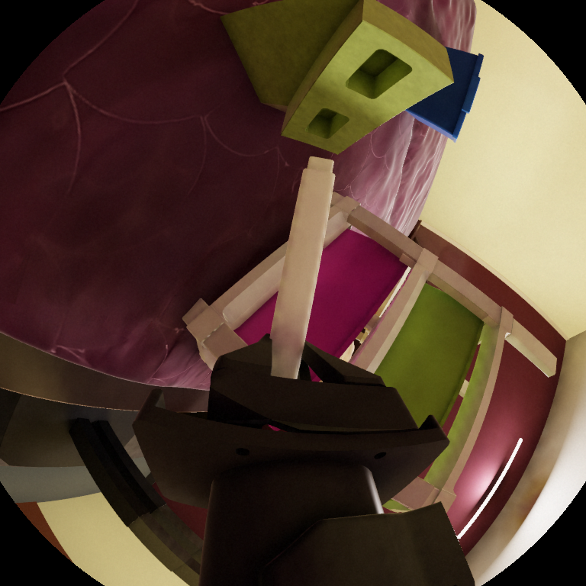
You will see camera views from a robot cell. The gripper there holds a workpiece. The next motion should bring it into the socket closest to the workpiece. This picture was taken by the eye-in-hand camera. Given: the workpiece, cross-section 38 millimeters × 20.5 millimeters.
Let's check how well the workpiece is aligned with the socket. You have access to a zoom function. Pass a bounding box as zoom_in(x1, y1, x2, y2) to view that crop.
zoom_in(160, 30, 470, 340)
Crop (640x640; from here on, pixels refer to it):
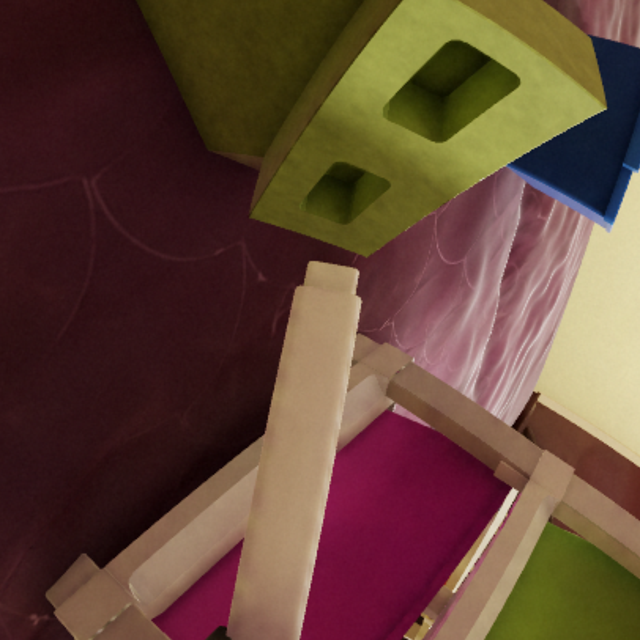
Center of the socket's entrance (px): [342, 195]
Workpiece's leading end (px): [330, 289]
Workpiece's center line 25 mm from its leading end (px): [318, 353]
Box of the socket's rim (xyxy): [296, 158, 395, 226]
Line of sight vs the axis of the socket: 55°
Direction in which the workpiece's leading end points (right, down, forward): [0.19, -0.98, 0.00]
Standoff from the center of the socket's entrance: 41.6 mm
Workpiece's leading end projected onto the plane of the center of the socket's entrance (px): [347, 195]
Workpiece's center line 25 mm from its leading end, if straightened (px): [318, 356]
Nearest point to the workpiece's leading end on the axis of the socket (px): [324, 289]

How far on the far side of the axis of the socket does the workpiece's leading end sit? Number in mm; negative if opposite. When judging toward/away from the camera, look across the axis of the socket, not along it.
-0.6

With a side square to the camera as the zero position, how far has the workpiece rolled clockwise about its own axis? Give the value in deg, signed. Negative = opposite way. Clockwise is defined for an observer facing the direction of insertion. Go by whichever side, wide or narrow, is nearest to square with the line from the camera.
-1

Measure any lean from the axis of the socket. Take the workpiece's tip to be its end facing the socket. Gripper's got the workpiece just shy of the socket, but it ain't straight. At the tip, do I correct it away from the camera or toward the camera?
Toward

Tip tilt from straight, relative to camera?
6° away from the camera.

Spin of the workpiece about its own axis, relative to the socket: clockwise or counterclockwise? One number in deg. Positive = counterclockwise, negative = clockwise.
21

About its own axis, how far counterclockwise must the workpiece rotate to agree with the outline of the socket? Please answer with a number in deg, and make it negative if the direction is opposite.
-21
